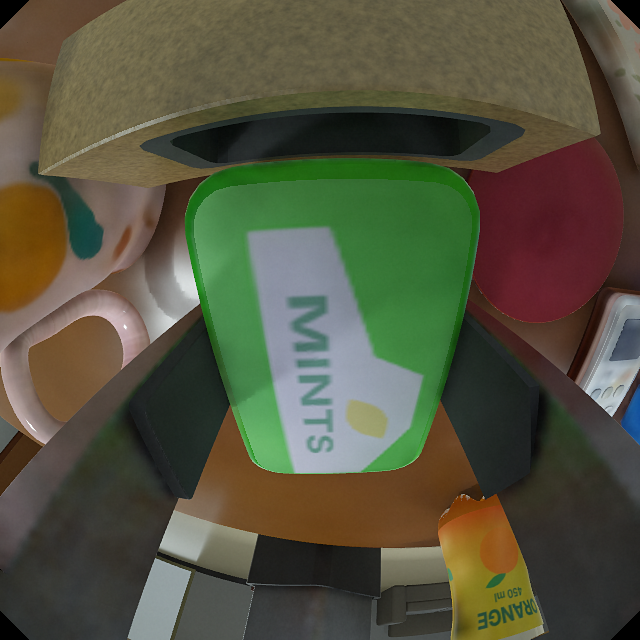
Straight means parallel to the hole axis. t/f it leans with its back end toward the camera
false
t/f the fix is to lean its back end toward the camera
true
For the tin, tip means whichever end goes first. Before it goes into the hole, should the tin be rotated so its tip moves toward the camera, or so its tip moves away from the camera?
It should be rotated so its tip moves away from the camera.
